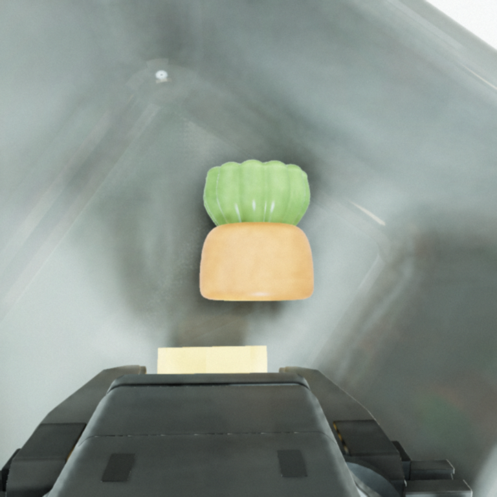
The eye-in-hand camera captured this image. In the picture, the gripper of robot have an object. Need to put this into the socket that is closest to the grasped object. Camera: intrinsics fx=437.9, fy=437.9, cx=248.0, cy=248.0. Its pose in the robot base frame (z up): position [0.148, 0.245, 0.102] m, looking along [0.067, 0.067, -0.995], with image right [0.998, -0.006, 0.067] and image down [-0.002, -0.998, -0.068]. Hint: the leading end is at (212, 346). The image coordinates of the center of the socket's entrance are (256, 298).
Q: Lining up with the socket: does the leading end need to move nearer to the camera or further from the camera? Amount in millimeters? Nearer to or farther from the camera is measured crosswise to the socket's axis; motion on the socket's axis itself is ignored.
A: Can't tell exactly from this view: somewhere between 1.0 mm nearer and 21.0 mm further. I'd look again from closer, or from another side.
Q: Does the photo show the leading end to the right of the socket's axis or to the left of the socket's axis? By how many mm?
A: Left, 13.4 mm
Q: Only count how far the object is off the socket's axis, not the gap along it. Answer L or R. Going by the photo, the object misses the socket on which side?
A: L
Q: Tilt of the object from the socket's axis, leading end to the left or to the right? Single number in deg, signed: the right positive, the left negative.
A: -1
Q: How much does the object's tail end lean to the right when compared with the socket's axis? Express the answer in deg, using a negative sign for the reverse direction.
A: 1
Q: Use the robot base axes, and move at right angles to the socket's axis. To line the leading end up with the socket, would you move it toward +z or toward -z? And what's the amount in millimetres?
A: Hard to tell from this view: somewhere between 25.0 mm -z and 10.0 mm -z. A closer look or another angle would help.
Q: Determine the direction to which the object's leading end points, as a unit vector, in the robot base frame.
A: [-0.01, 0.99, -0.15]
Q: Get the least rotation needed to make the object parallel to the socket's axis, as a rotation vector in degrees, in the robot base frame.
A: [8, 0, -1]
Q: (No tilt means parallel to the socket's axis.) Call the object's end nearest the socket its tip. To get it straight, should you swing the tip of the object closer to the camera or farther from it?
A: closer
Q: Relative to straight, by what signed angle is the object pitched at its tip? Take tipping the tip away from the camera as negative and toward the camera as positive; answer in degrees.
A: -8°
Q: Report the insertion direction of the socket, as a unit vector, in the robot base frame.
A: [0.00, 1.00, -0.01]
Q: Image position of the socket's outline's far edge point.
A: (254, 296)
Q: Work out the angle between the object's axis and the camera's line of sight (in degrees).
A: 90 deg
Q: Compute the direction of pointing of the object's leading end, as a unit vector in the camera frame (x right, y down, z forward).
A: [-0.03, -0.98, 0.22]
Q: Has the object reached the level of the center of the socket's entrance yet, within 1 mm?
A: No
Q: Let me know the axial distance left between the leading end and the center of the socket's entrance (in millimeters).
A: 13.0 mm
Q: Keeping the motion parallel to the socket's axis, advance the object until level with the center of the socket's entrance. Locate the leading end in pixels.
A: (212, 300)
